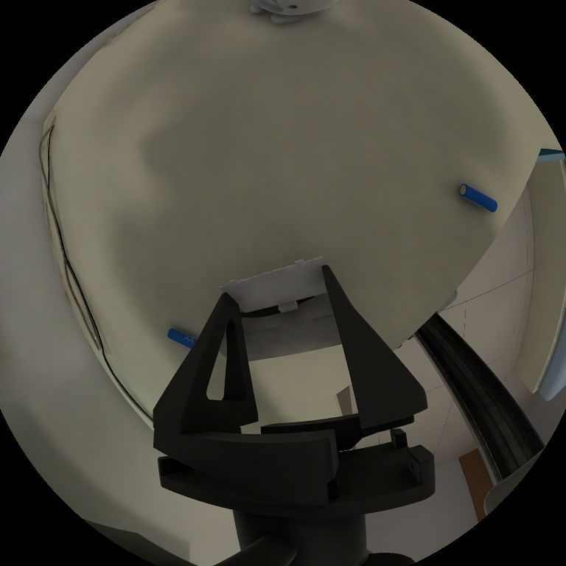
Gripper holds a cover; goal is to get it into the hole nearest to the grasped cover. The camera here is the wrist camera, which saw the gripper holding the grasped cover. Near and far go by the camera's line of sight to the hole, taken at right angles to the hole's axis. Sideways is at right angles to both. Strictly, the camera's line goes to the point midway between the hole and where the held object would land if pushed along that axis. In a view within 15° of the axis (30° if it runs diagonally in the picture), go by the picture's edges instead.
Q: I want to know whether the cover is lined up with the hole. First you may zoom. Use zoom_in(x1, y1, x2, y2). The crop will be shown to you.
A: zoom_in(180, 170, 420, 410)
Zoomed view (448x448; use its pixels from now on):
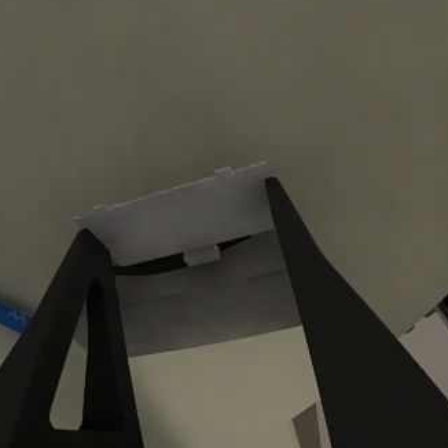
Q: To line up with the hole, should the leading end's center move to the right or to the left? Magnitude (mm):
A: 12.0 mm left
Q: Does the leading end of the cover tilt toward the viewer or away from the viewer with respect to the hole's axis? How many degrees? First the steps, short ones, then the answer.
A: If it were straight, the cover would be seen about 45° from end-on
It's seen about 34° from end-on
Its back end leans 45 - 34 = 11° toward the viewer, so its leading end points away from the viewer
So: 11° away
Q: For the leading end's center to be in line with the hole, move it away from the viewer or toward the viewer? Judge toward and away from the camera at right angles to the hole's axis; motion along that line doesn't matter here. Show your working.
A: Leading end at (204, 256), hole at (167, 260)
Gap along the axis ≈ 4.4 mm
Pushed straight in, it lands at (208, 264)
Its miss has a component of 24.2 px toward the viewer
Scale that way ≈ 1.97 px/mm
Offset = 24.2 / 1.97 = 12.3 mm
So: Away
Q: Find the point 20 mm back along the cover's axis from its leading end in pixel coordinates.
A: (183, 226)
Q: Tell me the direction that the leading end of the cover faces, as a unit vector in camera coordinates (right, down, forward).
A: [0.34, 0.55, 0.76]
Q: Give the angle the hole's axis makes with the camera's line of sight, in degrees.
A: 47
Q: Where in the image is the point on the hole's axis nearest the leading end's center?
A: (162, 253)
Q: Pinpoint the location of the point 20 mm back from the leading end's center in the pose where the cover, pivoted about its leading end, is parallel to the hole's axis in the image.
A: (183, 216)
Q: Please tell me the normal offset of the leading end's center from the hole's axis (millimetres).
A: 17.2
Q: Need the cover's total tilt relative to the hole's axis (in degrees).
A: 11
